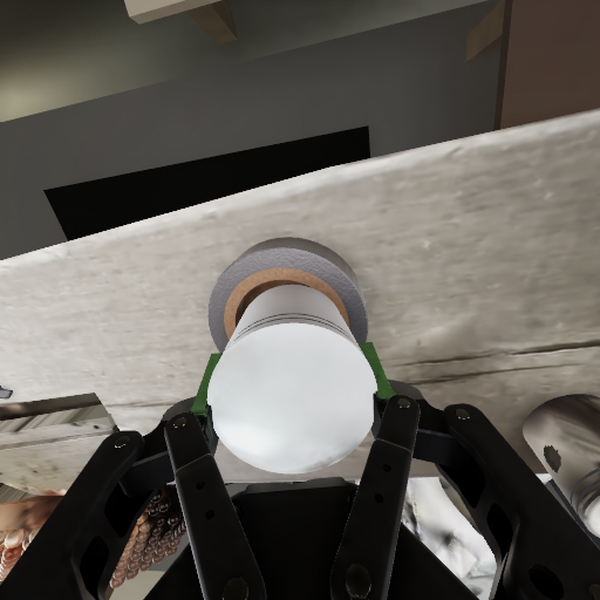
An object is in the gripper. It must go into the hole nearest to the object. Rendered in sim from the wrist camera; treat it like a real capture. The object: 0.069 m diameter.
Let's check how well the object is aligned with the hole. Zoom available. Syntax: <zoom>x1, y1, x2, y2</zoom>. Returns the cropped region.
<zoom>150, 240, 420, 510</zoom>
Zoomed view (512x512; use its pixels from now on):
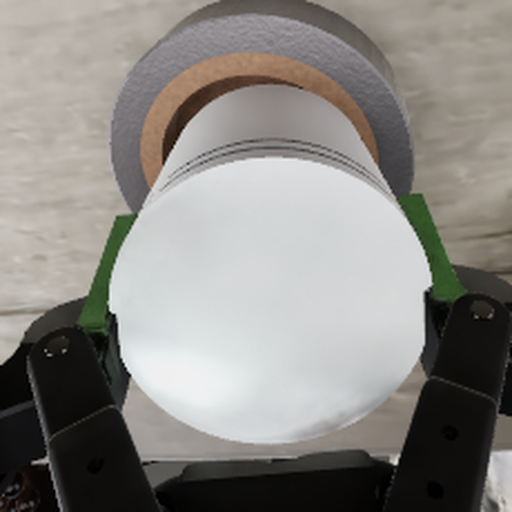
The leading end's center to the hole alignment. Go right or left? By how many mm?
5.9 mm left
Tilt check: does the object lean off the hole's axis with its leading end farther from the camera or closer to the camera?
Farther
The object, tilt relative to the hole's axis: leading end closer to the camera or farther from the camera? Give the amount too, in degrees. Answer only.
12° farther
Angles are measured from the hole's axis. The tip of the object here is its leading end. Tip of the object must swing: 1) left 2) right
2
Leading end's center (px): (270, 183)
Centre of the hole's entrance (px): (257, 166)
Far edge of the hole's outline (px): (237, 241)
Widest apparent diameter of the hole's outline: 195 px
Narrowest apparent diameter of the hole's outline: 168 px
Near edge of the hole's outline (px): (280, 79)
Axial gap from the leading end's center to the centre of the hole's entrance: 9.9 mm
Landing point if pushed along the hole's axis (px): (273, 168)
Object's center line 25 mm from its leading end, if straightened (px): (259, 227)
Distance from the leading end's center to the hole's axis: 6.0 mm
